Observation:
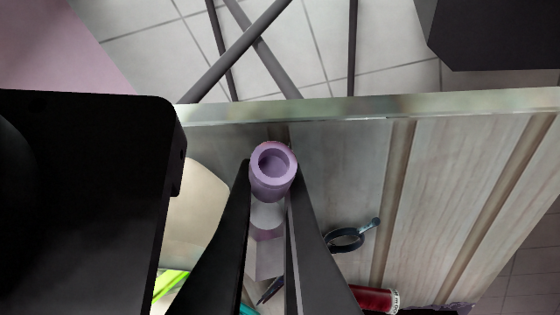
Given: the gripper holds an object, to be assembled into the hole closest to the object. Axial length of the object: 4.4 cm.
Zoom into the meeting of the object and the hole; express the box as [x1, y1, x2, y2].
[140, 0, 400, 260]
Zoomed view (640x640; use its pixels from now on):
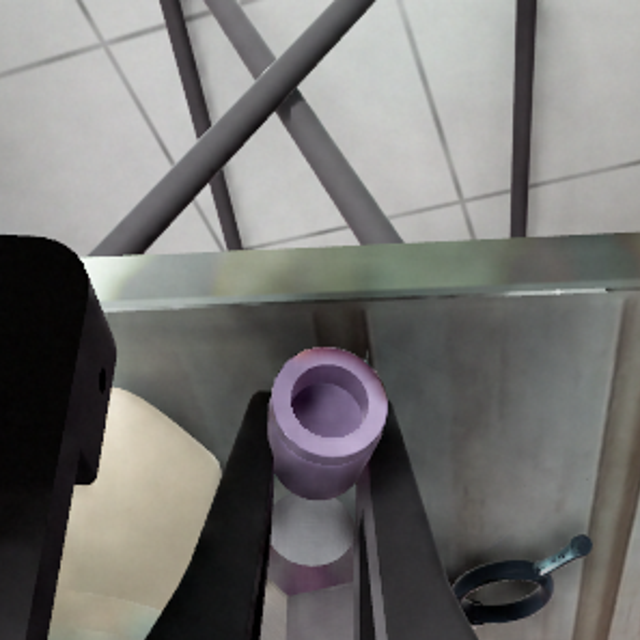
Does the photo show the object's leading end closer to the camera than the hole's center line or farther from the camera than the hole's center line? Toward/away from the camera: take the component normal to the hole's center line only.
farther
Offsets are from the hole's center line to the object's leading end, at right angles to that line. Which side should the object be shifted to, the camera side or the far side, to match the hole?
The camera side, 1.5 mm.
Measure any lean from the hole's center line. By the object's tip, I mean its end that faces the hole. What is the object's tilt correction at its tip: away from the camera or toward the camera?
The tip needs 26° toward the camera.
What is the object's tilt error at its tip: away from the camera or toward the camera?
The tip is off by 26° away from the camera.
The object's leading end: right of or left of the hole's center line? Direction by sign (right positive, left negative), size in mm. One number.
0.1
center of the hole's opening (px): [310, 526]
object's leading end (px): [316, 459]
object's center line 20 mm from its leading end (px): [321, 436]
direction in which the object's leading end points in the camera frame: [-0.06, 0.22, 0.97]
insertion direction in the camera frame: [-0.07, 0.63, 0.77]
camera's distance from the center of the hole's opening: 16.4 cm
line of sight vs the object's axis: 9 degrees
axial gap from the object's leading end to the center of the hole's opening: 17.4 mm
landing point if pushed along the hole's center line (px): [311, 518]
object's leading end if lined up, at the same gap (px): [314, 467]
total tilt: 26 degrees
